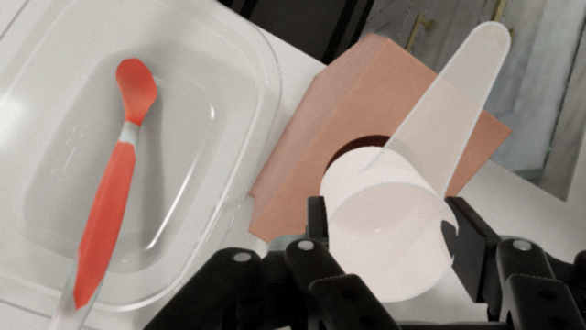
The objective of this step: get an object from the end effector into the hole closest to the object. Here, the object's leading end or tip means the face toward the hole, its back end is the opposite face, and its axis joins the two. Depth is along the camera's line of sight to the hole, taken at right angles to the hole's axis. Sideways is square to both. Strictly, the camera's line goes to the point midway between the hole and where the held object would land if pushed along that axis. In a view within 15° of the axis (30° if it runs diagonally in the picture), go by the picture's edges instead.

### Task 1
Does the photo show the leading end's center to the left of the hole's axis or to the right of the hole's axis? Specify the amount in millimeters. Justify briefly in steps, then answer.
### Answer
Leading end at (367, 191), hole at (373, 184)
Gap along the axis ≈ 3.0 mm
Pushed straight in, it lands at (366, 188)
Its miss has a component of 7.8 px left
Scale that way ≈ 2.2 px/mm
Offset = 7.8 / 2.2 = 3.5 mm
Answer: Left, 3.5 mm
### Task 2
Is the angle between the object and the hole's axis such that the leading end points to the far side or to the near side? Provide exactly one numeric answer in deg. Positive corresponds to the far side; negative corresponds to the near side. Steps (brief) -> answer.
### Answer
Leading end at (367, 191)
30 mm back along its center line: (380, 221)
If it were straight, that would be at (380, 221)
The difference has a component of 0.2 px to the far side
At about 2.3 px/mm, that's 0.2 / 2.3 = 0.1 mm
Its back end leans asin(0.1 / 30) = 0° that way
Answer: 0
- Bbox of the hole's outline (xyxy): [322, 134, 424, 229]
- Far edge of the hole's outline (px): (391, 225)
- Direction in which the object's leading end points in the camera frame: [0.00, -0.34, 0.94]
